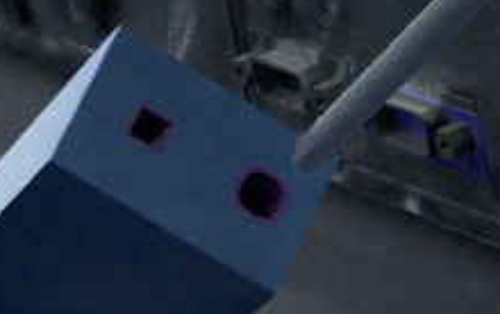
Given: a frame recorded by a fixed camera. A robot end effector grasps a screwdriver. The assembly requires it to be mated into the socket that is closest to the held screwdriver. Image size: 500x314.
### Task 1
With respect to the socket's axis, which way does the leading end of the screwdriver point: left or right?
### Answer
Right
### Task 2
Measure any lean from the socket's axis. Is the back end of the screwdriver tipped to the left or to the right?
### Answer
left
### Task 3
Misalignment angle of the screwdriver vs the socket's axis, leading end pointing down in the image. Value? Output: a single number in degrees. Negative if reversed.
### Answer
+2
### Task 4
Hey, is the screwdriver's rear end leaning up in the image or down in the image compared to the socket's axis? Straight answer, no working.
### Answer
Up
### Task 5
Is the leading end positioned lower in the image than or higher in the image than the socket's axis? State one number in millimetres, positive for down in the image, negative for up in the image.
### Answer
0
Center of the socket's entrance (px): (261, 194)
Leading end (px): (298, 165)
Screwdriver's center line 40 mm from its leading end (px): (424, 37)
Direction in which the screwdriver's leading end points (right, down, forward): [-0.29, 0.32, 0.90]
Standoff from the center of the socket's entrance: 11 mm
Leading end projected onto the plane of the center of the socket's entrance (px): (266, 192)
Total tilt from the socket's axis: 2 degrees
